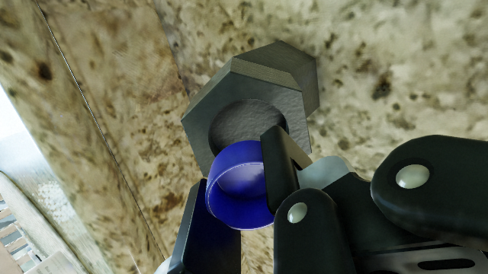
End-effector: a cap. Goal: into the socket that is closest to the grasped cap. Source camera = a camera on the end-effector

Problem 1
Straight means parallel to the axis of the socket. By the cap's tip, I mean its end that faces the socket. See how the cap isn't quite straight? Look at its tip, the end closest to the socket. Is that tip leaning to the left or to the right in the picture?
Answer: Left
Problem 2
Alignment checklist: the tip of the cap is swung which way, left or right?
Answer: left
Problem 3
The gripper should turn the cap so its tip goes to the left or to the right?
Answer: So the tip goes to the right.
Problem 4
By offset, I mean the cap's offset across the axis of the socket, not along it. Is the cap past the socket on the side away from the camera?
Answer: Yes
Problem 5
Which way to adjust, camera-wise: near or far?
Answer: Near.
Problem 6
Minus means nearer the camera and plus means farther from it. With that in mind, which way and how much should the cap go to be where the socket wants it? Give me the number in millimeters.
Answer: -4 mm
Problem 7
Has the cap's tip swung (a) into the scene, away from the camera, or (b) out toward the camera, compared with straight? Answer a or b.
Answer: b
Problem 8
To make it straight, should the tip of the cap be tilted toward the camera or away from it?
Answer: The tip should be tilted 4° away from the camera.
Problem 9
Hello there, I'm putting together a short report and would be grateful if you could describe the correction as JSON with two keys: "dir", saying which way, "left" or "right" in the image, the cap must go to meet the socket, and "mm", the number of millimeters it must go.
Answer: {"dir": "right", "mm": 1}
